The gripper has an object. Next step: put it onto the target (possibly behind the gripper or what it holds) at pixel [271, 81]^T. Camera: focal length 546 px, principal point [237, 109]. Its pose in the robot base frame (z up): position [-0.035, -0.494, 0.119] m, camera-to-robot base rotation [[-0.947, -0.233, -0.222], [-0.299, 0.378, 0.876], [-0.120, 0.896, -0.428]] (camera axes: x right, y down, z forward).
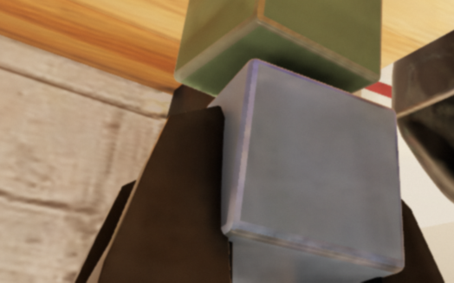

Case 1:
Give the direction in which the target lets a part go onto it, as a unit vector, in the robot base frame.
[0.00, 0.00, -1.00]
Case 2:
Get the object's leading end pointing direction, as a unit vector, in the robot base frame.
[0.02, 0.13, -0.99]
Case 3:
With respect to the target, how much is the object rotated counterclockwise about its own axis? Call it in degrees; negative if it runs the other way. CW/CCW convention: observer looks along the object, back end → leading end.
9
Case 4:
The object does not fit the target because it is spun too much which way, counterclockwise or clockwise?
counterclockwise
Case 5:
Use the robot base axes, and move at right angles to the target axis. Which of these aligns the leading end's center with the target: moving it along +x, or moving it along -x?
+x
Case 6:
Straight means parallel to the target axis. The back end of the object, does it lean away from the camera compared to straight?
No
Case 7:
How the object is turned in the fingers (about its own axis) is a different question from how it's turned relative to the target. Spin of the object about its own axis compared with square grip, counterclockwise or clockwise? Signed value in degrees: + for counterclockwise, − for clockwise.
1
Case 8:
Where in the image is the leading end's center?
[283, 120]
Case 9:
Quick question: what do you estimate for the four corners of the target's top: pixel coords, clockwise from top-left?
[168, 79], [258, 17], [383, 84], [281, 126]
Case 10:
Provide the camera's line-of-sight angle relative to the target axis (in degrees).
61°
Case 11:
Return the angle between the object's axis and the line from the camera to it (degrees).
59°
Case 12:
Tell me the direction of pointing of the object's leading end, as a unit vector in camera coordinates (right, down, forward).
[0.06, -0.84, 0.53]
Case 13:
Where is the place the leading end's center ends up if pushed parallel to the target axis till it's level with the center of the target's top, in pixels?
[286, 82]
